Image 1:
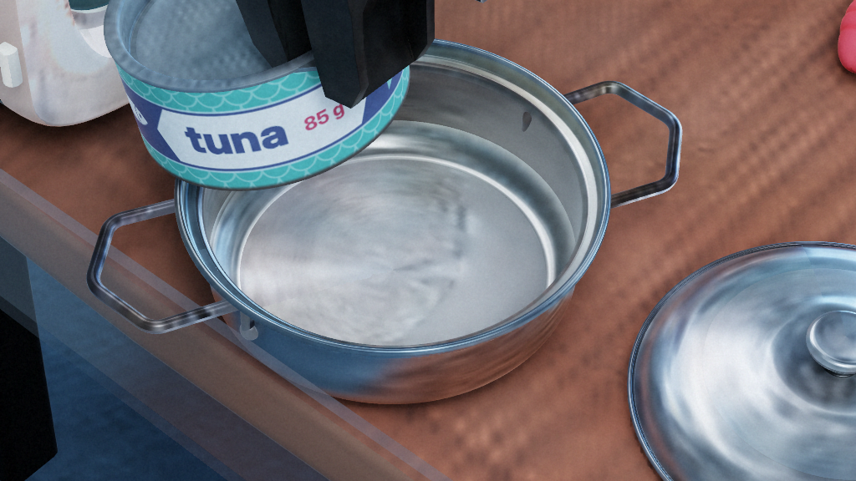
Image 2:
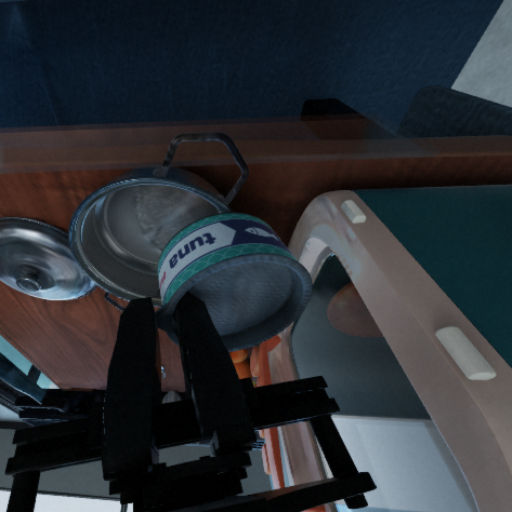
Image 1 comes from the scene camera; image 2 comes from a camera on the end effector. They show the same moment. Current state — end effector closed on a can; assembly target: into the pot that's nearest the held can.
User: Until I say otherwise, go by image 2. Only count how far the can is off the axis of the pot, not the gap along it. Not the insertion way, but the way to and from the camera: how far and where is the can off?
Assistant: 5.5 mm too close to the camera

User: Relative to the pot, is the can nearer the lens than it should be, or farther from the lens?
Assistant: Nearer

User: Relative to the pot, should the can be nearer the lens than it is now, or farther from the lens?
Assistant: Farther

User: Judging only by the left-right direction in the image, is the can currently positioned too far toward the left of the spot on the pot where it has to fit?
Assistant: No

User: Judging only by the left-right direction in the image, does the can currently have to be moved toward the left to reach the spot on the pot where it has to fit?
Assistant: Yes

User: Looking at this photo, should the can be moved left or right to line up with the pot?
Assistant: It should be moved left.

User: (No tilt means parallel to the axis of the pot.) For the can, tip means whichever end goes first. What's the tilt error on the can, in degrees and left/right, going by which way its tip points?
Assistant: 13° left

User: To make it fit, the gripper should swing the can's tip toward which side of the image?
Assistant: Right

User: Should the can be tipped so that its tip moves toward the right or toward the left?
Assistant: Its tip should move toward the right.

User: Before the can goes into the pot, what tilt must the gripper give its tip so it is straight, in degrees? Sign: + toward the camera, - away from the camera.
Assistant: +5°

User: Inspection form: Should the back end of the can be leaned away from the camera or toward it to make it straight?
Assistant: The back end should be leaned 5° away from the camera.

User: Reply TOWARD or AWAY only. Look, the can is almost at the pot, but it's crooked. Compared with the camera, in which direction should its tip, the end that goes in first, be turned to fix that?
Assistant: TOWARD
